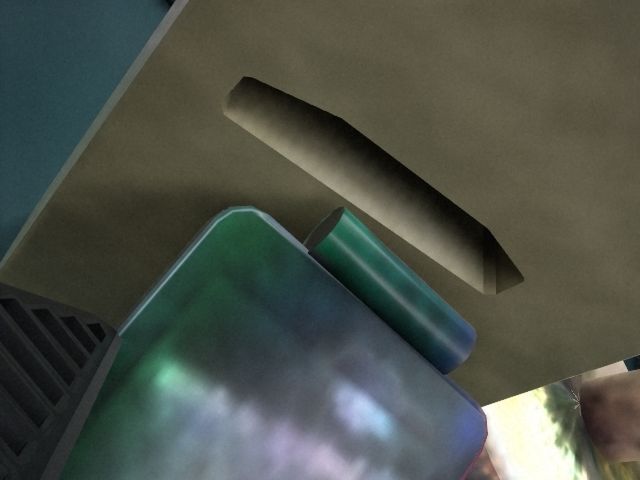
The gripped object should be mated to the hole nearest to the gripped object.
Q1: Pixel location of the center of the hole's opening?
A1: [392, 196]

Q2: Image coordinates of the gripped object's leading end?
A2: [407, 268]

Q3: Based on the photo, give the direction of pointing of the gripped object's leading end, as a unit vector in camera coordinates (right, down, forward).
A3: [0.60, -0.76, 0.26]

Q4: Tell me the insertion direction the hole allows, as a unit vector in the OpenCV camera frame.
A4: [0.16, -0.75, 0.64]

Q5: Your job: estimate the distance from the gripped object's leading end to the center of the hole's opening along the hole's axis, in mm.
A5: 6

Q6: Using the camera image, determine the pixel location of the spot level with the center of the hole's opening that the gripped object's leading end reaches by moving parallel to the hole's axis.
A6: [410, 236]

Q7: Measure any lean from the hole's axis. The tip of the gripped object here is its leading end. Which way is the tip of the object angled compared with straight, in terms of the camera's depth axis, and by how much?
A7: Toward the camera, 19°

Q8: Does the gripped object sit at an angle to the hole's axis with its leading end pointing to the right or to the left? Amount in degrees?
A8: 29° right

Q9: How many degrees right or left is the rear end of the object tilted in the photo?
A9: 29° left.

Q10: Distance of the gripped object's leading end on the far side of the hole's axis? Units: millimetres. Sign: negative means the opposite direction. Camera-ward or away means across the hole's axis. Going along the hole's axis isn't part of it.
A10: 8

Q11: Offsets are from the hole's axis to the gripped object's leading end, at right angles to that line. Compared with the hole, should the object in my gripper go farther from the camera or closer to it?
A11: It should go closer to the camera.

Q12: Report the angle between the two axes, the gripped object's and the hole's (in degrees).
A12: 34
